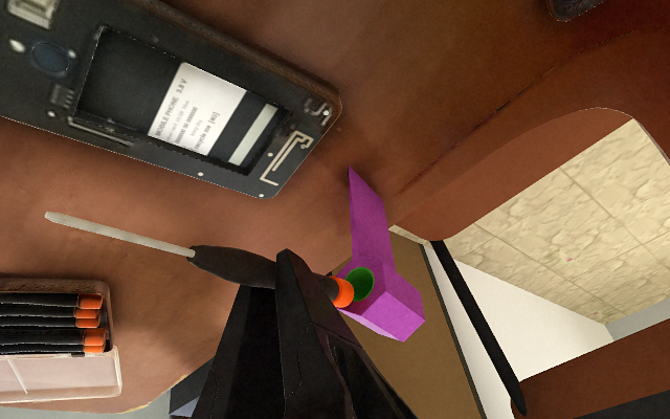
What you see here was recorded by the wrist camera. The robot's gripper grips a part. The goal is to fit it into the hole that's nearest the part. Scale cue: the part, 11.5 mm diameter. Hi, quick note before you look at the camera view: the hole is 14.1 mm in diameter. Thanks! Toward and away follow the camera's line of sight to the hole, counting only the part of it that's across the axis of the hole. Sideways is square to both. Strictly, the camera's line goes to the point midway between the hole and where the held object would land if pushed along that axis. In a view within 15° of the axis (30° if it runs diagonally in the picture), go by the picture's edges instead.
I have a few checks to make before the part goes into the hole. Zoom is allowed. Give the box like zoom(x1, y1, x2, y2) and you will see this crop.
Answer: zoom(310, 230, 420, 340)
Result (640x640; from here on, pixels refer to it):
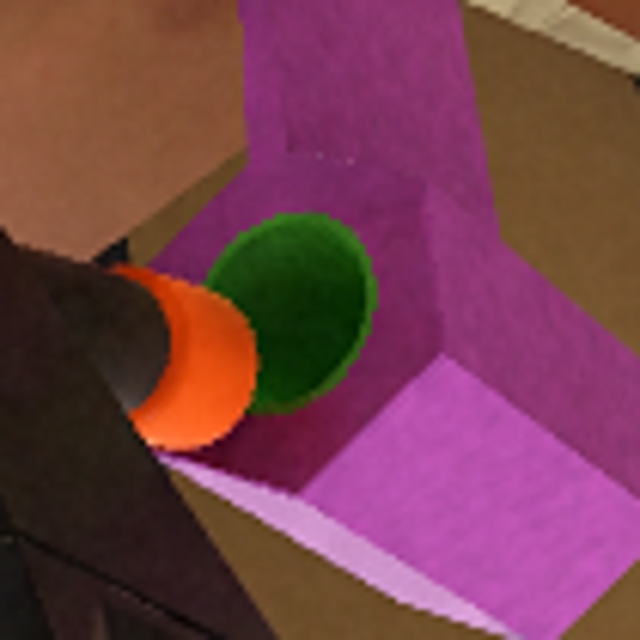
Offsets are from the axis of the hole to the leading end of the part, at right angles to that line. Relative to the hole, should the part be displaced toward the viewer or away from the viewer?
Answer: Toward the viewer
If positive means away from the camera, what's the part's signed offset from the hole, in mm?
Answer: +1 mm
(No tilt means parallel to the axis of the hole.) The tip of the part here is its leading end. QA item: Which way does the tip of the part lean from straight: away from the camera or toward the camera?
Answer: The tip leans 12° away from the camera.
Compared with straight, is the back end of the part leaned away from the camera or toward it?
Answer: Toward the camera
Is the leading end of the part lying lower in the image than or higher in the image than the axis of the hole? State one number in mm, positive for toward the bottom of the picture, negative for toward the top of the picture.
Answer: 7
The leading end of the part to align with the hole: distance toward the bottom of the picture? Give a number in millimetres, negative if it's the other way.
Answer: -7
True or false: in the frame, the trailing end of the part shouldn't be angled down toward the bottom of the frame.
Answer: True
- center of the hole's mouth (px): [281, 312]
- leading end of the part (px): [193, 369]
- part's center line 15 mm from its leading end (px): [89, 341]
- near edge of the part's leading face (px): [254, 408]
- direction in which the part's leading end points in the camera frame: [0.48, 0.28, 0.83]
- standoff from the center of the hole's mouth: 3 mm
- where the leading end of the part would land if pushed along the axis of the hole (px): [217, 385]
